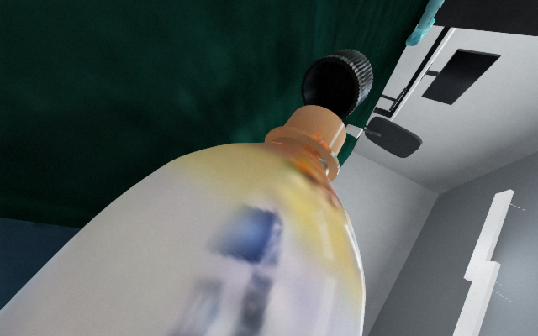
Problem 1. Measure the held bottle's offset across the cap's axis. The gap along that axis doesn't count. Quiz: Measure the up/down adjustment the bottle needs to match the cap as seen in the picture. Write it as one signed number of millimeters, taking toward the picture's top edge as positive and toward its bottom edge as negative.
+10.1 mm
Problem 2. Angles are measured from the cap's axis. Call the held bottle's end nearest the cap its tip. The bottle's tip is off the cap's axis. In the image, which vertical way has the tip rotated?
Up
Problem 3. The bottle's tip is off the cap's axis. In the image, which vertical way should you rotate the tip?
Down
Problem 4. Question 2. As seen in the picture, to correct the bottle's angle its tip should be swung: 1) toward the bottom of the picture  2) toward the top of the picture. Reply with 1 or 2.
1
